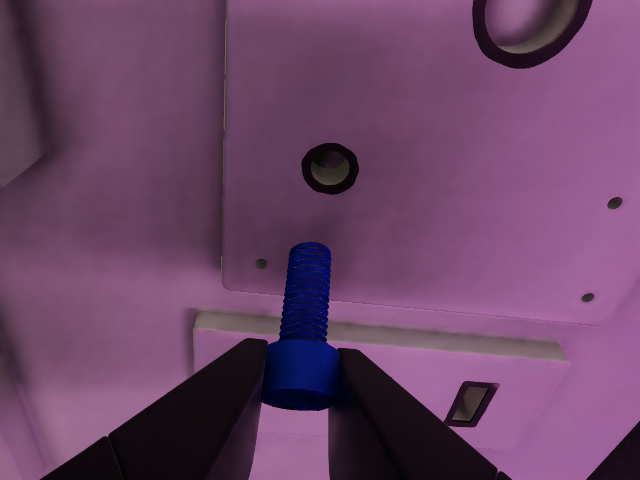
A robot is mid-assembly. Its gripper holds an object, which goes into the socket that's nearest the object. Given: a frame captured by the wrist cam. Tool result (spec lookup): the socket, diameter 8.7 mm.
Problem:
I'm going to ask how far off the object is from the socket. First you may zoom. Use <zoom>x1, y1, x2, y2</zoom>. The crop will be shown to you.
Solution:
<zoom>140, 70, 490, 420</zoom>
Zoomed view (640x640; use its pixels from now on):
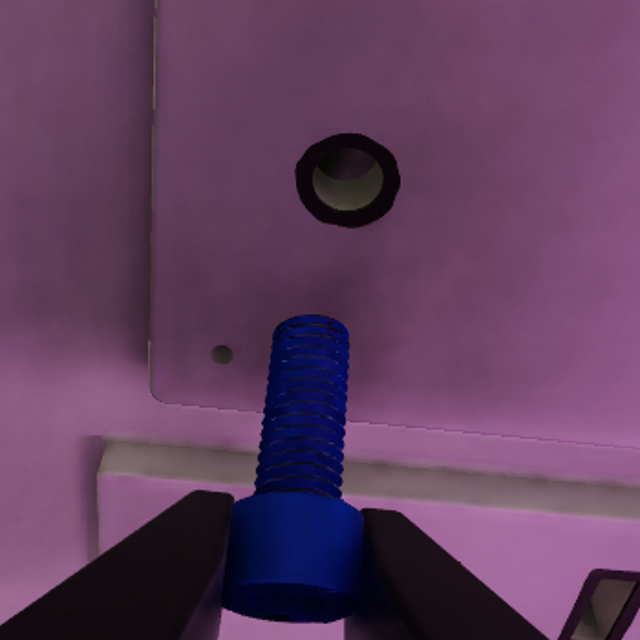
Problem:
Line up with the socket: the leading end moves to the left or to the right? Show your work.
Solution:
Leading end at (311, 335), socket at (347, 181)
Gap along the axis ≈ 21.1 mm
Pushed straight in, it lands at (312, 239)
Its miss has a component of 36.8 px to the left
Scale that way ≈ 7.93 px/mm
Offset = 36.8 / 7.93 = 4.6 mm
=> Right
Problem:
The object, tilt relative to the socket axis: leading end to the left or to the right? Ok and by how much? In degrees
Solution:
3° right
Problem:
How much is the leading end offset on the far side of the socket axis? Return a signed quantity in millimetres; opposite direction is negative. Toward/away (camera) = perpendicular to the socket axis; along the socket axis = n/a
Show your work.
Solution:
Leading end at (311, 335), socket at (347, 181)
Gap along the axis ≈ 21.1 mm
Pushed straight in, it lands at (312, 239)
Its miss has a component of 56.8 px further from the camera
Scale that way ≈ 7.11 px/mm
Offset = 56.8 / 7.11 = 8.0 mm
=> 8.0
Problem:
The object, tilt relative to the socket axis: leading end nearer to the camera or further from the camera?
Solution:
Nearer
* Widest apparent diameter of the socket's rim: 72 px
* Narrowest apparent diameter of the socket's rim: 65 px
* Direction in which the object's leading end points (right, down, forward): [0.04, -0.82, 0.57]
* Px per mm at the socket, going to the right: 8.1
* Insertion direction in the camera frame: [-0.01, -0.56, 0.83]
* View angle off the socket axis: 25°
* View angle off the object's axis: 57°
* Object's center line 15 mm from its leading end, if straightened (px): (310, 431)
